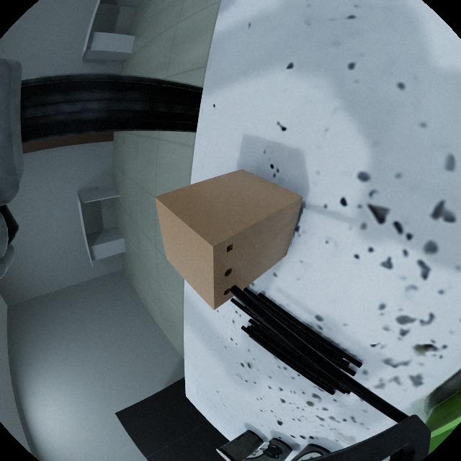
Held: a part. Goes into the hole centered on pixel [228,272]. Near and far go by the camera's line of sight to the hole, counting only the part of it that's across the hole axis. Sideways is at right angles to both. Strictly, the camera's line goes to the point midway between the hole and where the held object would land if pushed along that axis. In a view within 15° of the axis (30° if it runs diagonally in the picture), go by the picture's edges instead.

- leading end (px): (233, 288)
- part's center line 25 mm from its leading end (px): (266, 317)
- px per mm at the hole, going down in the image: 1.9
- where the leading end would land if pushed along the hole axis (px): (225, 281)
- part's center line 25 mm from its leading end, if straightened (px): (268, 318)

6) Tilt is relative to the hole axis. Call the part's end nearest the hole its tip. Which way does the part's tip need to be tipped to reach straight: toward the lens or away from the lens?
Toward the lens, by 9°.

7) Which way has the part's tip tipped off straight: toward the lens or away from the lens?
Away from the lens, by 9°.

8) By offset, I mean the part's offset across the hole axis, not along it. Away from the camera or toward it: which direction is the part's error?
Away from the camera.

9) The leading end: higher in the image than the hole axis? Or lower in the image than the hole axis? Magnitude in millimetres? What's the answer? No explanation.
4.8 mm lower

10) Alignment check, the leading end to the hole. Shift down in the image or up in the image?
up
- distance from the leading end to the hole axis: 6.9 mm
